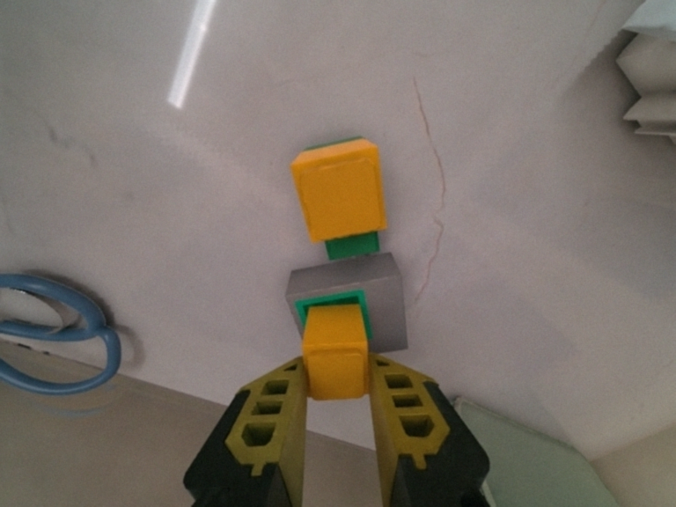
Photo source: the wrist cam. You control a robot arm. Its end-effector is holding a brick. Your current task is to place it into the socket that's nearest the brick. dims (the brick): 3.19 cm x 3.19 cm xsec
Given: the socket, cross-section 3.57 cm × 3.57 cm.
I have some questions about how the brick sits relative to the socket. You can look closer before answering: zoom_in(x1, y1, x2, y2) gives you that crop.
zoom_in(240, 250, 430, 440)
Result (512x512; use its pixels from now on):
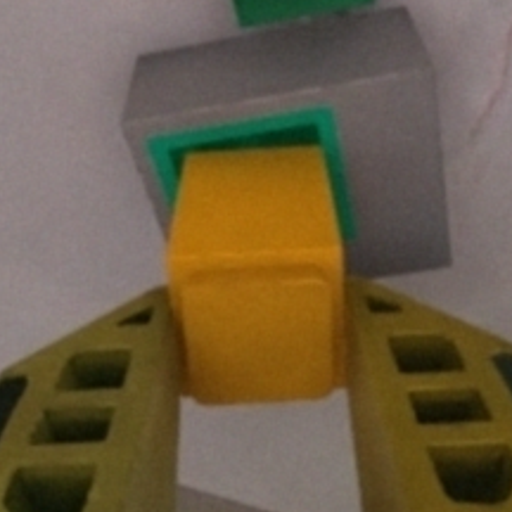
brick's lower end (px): (257, 208)
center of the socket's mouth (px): (256, 191)
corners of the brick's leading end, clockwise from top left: (186, 153), (321, 145), (325, 260), (197, 268)
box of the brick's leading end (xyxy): [186, 145, 325, 268]
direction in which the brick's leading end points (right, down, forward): [-0.01, -0.28, 0.96]
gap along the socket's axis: 3.7 mm
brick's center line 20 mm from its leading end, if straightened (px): (259, 277)
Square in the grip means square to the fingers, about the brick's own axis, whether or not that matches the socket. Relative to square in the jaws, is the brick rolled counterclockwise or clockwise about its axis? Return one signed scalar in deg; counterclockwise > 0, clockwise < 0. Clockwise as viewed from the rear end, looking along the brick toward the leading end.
1.0
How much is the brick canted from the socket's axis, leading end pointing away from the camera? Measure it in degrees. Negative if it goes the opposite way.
12.3
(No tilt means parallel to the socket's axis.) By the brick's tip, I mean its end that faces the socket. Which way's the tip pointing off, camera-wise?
Away from the camera.
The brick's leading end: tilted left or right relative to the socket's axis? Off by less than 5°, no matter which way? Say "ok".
ok
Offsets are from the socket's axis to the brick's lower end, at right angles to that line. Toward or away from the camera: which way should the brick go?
Toward the camera
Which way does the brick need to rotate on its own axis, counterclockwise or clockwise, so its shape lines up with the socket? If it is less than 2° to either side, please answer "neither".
counterclockwise
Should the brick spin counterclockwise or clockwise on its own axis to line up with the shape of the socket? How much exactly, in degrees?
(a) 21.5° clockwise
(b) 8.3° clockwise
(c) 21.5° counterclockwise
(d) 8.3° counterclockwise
d
